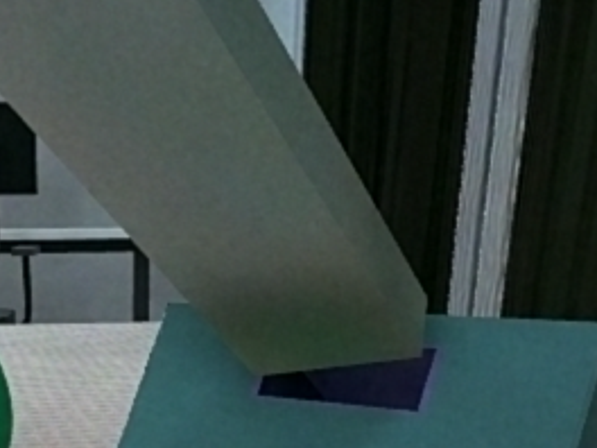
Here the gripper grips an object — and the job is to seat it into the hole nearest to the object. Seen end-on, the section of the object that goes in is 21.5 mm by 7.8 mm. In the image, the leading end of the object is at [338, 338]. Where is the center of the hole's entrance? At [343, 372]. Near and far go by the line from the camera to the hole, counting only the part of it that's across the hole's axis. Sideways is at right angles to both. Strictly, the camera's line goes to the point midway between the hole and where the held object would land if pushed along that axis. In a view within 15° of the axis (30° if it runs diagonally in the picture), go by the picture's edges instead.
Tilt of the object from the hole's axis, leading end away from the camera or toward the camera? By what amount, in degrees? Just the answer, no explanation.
0°

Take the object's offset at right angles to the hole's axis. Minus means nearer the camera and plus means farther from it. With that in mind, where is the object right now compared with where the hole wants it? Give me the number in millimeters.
+1.5 mm

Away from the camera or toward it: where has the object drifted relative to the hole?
Away from it

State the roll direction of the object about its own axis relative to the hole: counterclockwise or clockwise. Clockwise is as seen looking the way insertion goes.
counterclockwise

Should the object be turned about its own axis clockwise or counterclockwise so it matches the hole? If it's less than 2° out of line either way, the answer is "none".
clockwise

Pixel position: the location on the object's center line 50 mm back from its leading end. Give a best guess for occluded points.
[144, 72]

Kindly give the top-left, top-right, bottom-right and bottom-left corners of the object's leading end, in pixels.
[262, 321], [428, 298], [421, 357], [255, 376]

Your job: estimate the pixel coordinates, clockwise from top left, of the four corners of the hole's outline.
[276, 337], [437, 348], [417, 411], [256, 395]

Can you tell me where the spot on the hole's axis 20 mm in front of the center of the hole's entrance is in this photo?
[284, 292]

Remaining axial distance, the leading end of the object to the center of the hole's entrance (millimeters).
4.5 mm

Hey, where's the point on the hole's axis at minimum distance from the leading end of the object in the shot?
[331, 356]

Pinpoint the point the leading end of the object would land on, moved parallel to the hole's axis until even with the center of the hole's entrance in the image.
[350, 355]

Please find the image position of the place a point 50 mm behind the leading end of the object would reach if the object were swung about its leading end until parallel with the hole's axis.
[149, 68]
